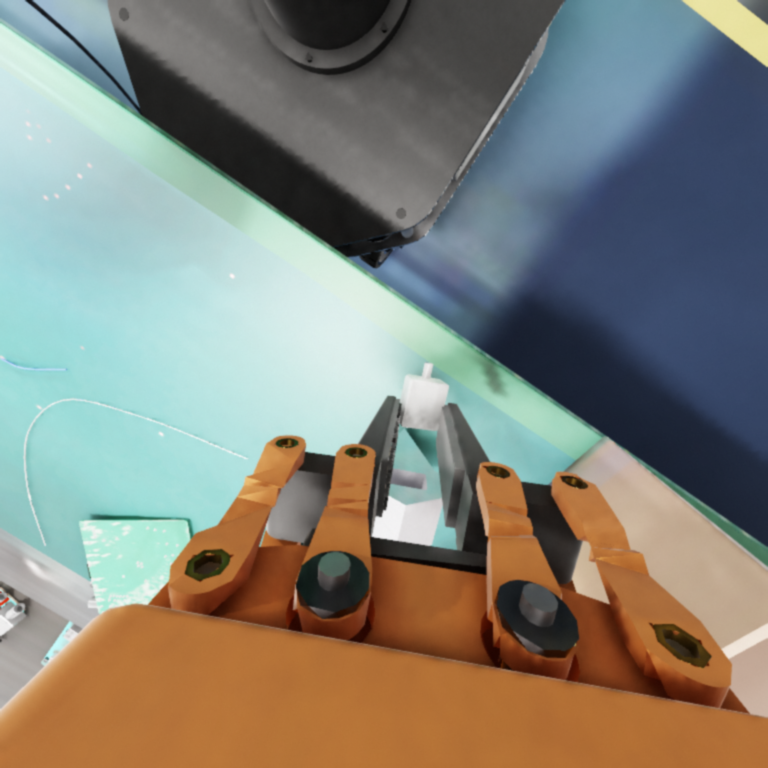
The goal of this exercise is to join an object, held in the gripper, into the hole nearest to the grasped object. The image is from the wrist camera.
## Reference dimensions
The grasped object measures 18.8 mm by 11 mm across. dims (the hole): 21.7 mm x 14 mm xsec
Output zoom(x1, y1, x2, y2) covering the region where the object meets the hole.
zoom(330, 360, 510, 540)
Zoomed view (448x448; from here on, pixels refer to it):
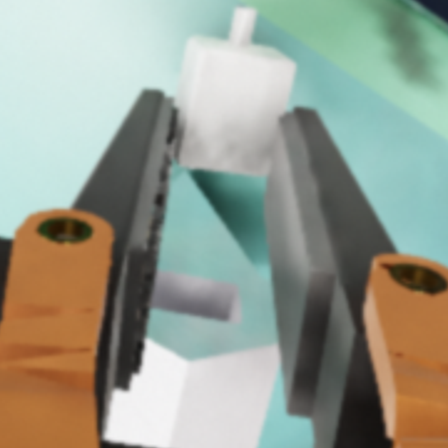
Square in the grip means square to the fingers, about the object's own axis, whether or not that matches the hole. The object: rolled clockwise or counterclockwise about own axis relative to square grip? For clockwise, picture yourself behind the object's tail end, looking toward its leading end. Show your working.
Across its leading end, its midline runs from (168, 156) to (260, 168)
Square in the fingers, that would run from (167, 152) to (263, 173)
So it's rolled about 16° counterclockwise
=> Counterclockwise
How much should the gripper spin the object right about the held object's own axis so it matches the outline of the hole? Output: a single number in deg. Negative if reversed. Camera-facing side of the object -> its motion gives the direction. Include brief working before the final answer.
Across its leading end, its midline runs from (168, 156) to (260, 168)
Matched to the hole, that would run from (167, 153) to (263, 172)
So it's rolled about 13° right
=> -13
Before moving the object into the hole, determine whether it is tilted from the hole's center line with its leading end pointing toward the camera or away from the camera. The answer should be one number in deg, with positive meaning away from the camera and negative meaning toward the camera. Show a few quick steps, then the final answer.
Leading end at (215, 162)
30 mm back along its center line: (250, 11)
If it were straight, that would be at (248, 14)
The difference has a component of 3.1 px away from the camera
At about 1.19 px/mm, that's 3.1 / 1.19 = 2.6 mm
Its tail end leans asin(2.6 / 30) = 5° that way, so its leading end points toward the camera
=> -5
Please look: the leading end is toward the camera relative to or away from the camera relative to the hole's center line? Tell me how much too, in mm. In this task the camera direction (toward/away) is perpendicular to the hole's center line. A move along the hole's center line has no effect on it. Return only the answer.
3.0 mm away
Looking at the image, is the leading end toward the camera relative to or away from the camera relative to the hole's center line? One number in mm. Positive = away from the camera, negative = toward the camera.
3.0
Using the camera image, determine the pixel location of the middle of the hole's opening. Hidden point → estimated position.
(187, 294)
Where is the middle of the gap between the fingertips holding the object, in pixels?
(221, 155)
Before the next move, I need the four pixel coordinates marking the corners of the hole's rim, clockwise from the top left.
(135, 265), (238, 284), (243, 324), (131, 304)
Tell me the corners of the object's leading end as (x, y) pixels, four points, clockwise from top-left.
(162, 146), (251, 158), (270, 179), (175, 167)
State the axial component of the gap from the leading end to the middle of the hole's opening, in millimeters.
27.6
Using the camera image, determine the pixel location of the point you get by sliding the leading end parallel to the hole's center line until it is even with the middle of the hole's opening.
(187, 285)
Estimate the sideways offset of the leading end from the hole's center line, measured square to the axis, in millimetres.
3.0
